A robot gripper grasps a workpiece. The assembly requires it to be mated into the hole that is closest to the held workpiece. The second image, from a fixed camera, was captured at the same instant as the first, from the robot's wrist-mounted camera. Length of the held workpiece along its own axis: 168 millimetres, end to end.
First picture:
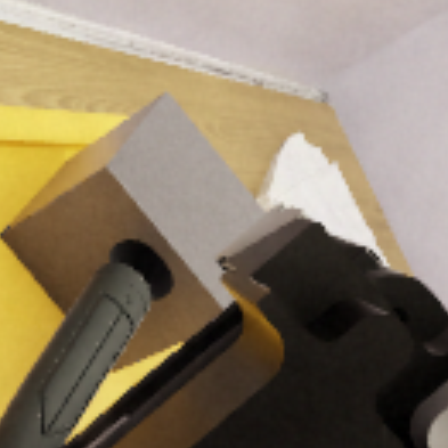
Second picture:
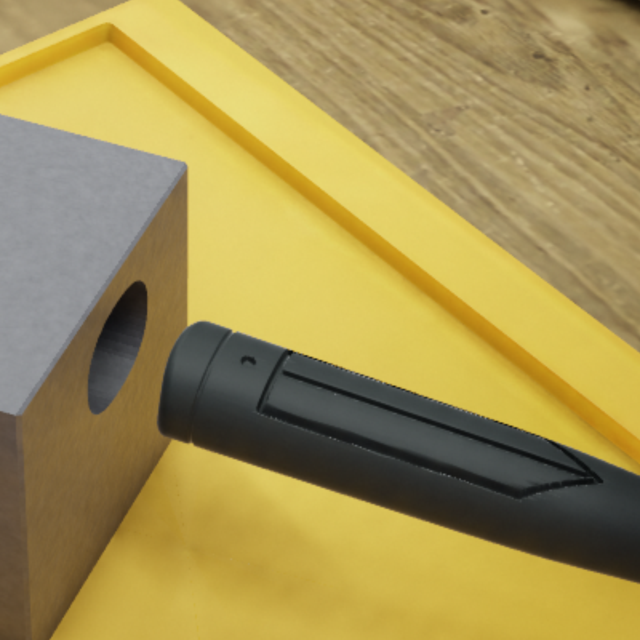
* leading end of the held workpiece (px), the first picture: (126, 283)
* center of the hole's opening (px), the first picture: (141, 270)
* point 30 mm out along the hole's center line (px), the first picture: (104, 329)
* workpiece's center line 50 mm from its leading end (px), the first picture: (47, 405)
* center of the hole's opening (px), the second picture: (118, 347)
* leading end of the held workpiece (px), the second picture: (170, 372)
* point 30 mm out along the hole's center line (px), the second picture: (314, 402)
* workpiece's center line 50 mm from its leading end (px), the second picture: (506, 487)
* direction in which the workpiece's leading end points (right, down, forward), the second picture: [-0.93, -0.31, 0.21]
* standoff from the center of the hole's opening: 8.7 mm
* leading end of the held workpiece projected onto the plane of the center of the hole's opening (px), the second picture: (114, 357)
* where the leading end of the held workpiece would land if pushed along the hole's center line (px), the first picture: (136, 267)
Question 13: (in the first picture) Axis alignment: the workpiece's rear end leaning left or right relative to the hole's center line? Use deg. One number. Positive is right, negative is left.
-1
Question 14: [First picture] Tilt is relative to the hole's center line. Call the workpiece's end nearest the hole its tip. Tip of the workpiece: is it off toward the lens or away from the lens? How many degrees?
Toward the lens, 6°
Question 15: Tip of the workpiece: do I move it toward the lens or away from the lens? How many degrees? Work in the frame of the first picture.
Away from the lens, 6°
